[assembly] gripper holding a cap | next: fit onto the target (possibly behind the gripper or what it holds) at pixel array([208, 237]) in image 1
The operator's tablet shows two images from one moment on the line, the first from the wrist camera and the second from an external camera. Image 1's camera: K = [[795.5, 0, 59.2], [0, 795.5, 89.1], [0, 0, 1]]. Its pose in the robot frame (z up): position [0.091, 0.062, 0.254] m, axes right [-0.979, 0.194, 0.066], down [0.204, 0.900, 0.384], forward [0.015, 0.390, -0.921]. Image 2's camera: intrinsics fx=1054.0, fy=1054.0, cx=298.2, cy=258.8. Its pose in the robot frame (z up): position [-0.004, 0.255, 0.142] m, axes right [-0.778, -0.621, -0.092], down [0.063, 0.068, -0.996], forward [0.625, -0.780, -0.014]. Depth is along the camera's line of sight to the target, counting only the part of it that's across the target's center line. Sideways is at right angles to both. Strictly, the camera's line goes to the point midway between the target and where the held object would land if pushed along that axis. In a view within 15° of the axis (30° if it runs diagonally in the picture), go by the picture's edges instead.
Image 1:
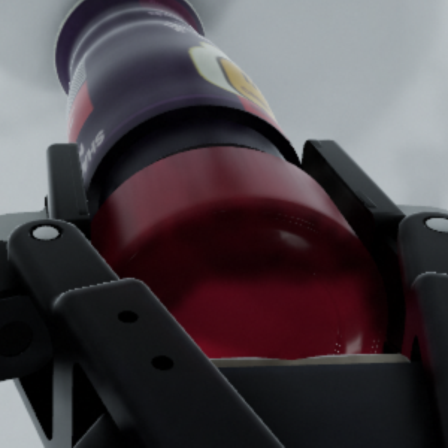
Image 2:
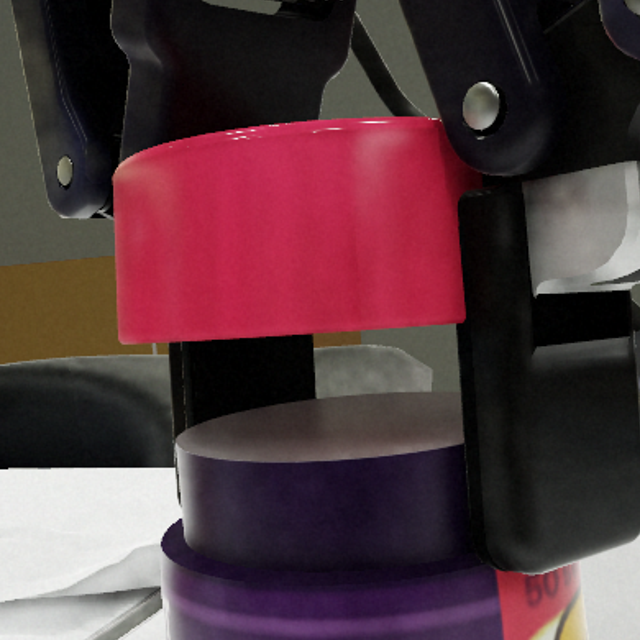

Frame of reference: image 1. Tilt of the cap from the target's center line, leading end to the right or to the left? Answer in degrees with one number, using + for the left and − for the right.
-1

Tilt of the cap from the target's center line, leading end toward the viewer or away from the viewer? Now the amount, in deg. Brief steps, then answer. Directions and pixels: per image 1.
If it were straight, the cap would be seen about 38° from end-on
It's seen about 34° from end-on
Its back end leans 38 - 34 = 4° toward the viewer, so its leading end points away from the viewer
Answer: away, 4°

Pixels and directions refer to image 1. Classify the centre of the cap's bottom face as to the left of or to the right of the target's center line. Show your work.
Leading end at [212, 270], target at [208, 237]
Gap along the axis ≈ 10.9 mm
Pushed straight on, it lands at [199, 238]
Its miss has a component of 9.2 px to the left
Scale that way ≈ 5.03 px/mm
Offset = 9.2 / 5.03 = 1.8 mm
Answer: left
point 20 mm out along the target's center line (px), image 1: [235, 299]
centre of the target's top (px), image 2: [354, 421]
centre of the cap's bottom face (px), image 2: [334, 329]
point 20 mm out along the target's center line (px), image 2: [339, 251]
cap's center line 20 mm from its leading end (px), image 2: [323, 161]
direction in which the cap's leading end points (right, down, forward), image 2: [0.07, 1.00, -0.06]
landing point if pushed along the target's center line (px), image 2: [342, 420]
